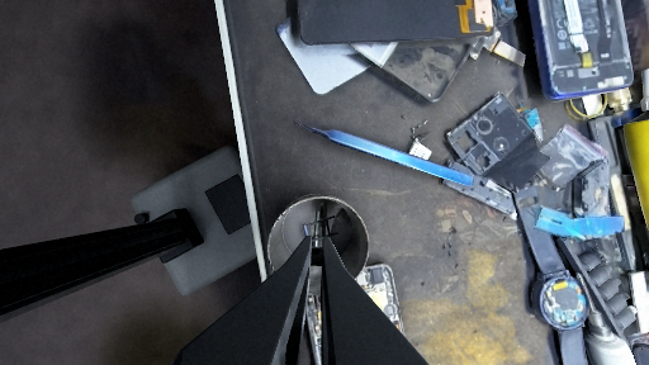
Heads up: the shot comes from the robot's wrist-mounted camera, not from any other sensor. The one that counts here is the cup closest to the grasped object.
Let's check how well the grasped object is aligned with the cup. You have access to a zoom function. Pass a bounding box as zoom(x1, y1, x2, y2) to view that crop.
zoom(250, 195, 420, 365)
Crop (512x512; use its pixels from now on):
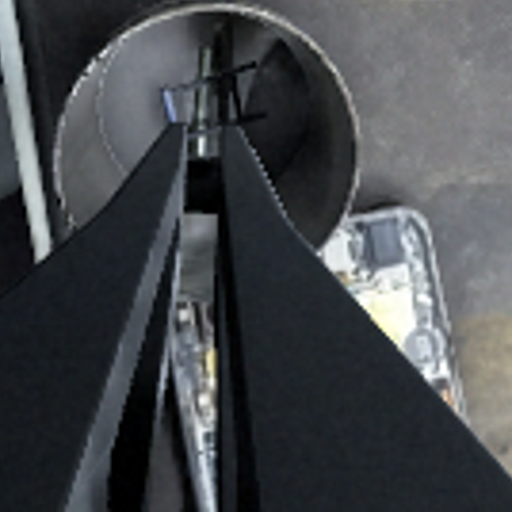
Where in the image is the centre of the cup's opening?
(208, 153)
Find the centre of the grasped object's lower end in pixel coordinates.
(202, 180)
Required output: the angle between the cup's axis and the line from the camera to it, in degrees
13.3°
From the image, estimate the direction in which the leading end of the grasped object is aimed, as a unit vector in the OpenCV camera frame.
[-0.05, 0.12, 0.99]
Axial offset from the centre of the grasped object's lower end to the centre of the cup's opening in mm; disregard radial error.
Unclear when looking along the axis: roughly 3 to 17 mm. A look from the side would settle it.
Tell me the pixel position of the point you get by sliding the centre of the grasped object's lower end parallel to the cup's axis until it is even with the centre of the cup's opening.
(201, 171)
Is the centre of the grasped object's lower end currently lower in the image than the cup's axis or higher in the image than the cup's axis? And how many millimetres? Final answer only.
Lower, 3.3 mm
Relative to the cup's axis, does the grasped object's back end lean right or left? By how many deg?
Can't tell exactly from this view: probably between 19.0° left and 16.0° right. I'd look again from closer, or from another side.
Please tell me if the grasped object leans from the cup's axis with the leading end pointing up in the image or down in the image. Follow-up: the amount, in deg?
Unclear from this view: probably between 24.0° up and 11.0° down. A closer look or another angle would help.
